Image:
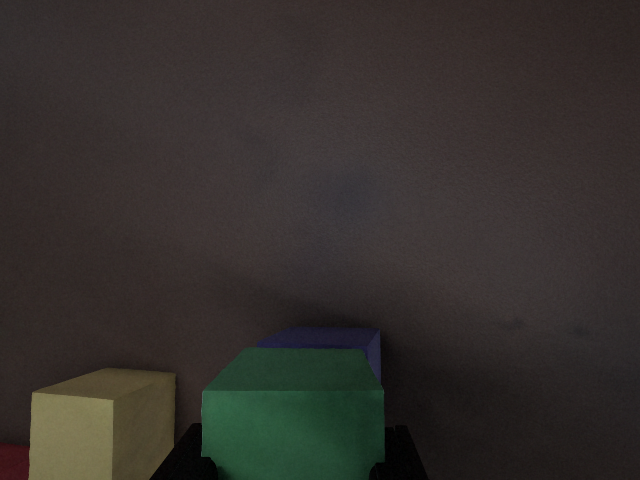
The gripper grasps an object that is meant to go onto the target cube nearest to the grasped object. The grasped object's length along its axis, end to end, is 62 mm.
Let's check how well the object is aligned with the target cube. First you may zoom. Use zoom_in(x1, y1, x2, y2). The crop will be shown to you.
zoom_in(150, 250, 380, 480)
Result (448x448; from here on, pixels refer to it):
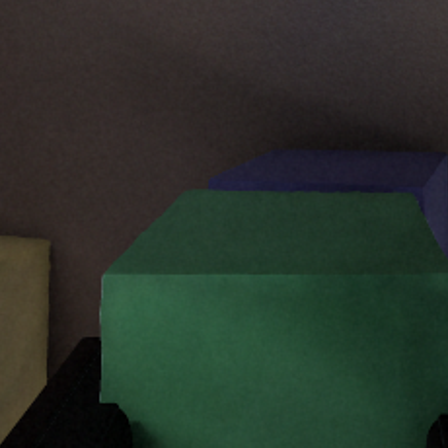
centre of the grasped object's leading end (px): (298, 309)
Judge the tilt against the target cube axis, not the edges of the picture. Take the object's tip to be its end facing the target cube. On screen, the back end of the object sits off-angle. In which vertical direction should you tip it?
Up
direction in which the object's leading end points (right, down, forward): [0.01, 0.04, 1.00]
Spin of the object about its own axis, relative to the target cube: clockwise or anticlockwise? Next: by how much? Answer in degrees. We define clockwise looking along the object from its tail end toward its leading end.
0.2° clockwise
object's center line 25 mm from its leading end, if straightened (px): (266, 350)
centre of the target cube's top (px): (311, 299)
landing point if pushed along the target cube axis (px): (308, 297)
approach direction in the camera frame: [0.24, 0.07, 0.97]
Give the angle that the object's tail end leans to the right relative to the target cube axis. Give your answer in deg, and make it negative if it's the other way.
13.3
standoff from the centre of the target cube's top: 9.2 mm
